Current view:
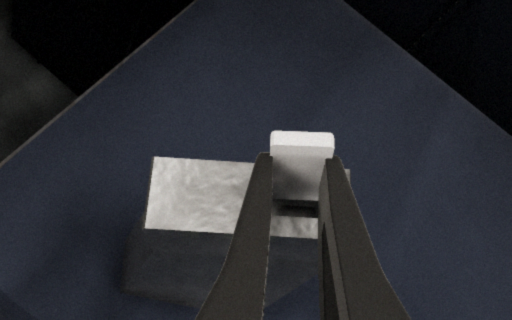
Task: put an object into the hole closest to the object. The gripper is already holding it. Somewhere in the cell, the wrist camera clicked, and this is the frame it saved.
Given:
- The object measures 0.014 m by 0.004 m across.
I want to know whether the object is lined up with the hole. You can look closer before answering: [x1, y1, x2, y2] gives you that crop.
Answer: [220, 130, 370, 280]
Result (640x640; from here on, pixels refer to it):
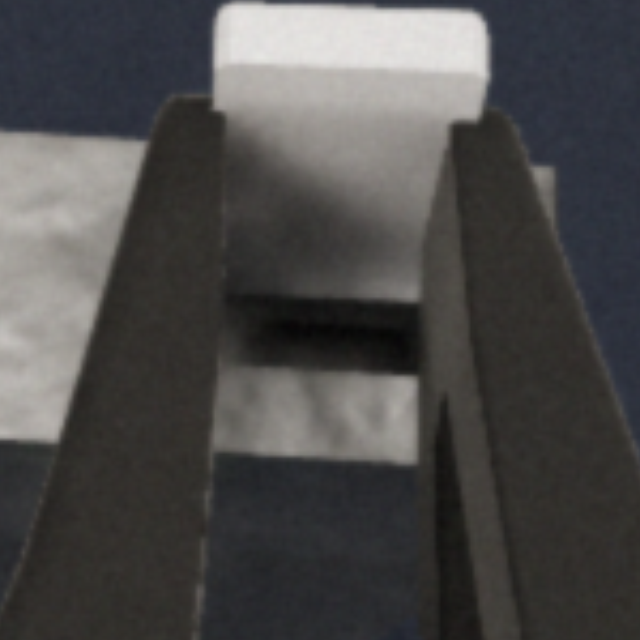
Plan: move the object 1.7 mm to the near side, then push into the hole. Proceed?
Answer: Not yet. Swing the object's back end 4.8° right and 4.0° to the near side, pivoting on its leading end. Then make that move, and slide it straight in.
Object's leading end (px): [320, 268]
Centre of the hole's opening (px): [301, 301]
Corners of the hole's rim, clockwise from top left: [154, 225], [451, 244], [451, 378], [147, 359]
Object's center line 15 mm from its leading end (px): [335, 153]
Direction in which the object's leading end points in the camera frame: [0.00, 0.48, 0.88]
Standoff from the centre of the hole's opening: 2.1 mm
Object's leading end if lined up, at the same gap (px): [305, 290]
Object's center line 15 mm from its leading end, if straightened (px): [352, 176]
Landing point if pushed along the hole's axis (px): [316, 279]
